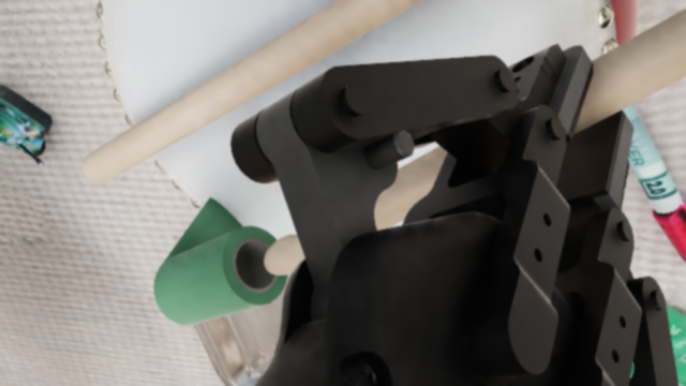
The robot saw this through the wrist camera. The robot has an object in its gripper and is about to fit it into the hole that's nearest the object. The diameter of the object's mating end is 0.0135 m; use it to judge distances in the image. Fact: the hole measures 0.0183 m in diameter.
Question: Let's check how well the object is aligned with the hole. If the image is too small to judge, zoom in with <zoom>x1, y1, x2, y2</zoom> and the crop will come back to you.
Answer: <zoom>200, 210, 320, 330</zoom>
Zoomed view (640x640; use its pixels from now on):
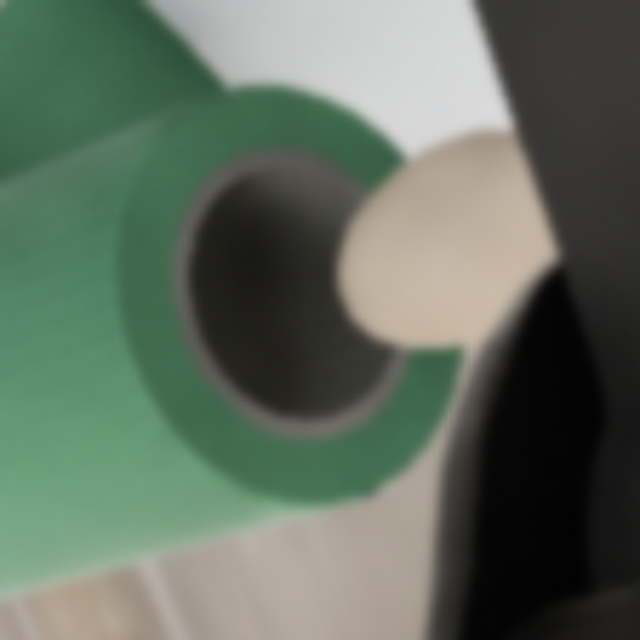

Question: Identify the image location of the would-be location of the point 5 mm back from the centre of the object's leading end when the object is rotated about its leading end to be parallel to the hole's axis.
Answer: (406, 281)

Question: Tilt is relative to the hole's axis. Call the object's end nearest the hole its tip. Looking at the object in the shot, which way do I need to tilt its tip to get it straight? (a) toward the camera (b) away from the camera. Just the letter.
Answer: b

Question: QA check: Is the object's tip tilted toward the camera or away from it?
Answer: The tip is tilted 13° toward the camera.

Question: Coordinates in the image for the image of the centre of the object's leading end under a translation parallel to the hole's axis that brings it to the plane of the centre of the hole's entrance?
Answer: (287, 322)

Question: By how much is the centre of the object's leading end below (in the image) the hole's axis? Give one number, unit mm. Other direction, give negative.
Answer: 1.8

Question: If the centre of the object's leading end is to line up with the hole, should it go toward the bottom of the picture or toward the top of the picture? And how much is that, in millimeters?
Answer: Up, 1.8 mm

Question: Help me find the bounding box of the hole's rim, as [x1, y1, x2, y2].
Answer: [189, 165, 400, 420]

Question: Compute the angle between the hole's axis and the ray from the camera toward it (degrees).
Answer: 37 degrees

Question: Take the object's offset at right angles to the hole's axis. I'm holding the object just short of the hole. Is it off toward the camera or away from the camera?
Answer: It's off toward the camera.

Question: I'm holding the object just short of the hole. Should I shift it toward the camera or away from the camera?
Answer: I should shift it away from the camera.

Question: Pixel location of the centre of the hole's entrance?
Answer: (297, 292)

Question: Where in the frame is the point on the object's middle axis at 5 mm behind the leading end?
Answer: (414, 269)

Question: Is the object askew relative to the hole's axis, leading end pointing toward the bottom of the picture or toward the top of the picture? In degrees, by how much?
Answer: Down, 7 degrees

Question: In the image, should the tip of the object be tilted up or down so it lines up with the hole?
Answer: up

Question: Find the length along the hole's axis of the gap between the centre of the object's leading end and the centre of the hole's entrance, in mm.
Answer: 9.0 mm

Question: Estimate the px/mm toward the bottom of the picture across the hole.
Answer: 14.1
